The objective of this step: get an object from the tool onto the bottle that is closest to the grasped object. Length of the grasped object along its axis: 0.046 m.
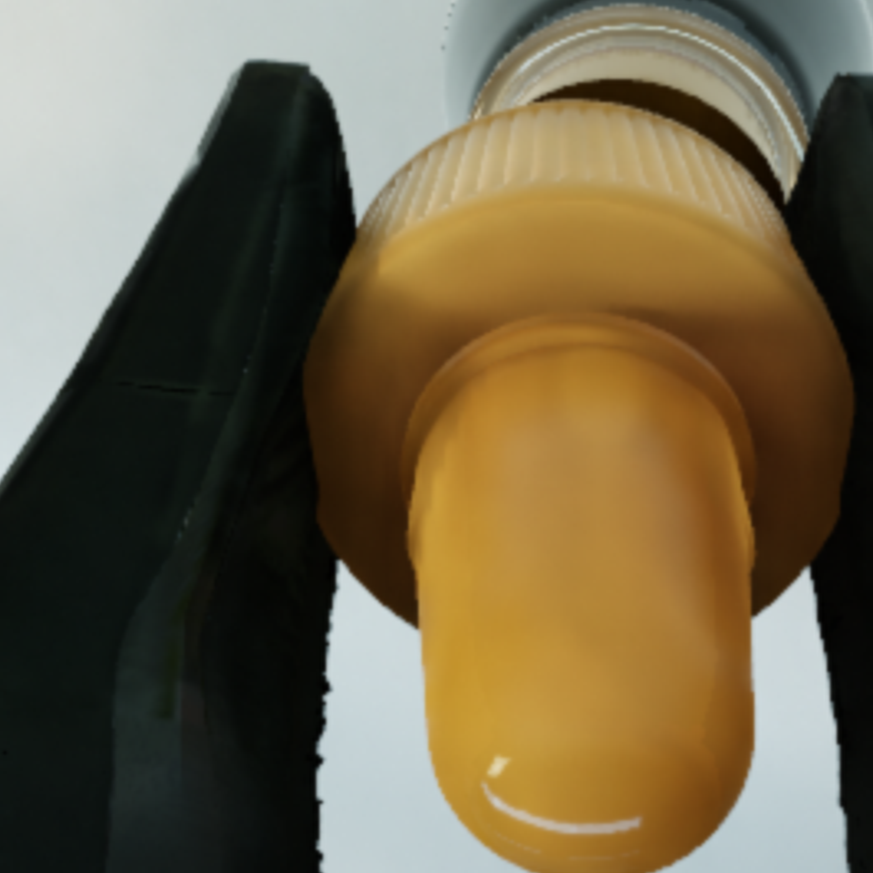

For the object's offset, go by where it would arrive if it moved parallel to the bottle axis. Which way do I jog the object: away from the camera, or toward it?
toward

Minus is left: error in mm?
-1.8 mm

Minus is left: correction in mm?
1.8 mm

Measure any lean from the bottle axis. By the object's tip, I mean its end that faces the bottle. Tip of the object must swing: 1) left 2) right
2

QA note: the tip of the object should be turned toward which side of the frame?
Right

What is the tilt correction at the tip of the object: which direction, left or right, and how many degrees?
Right, 7°
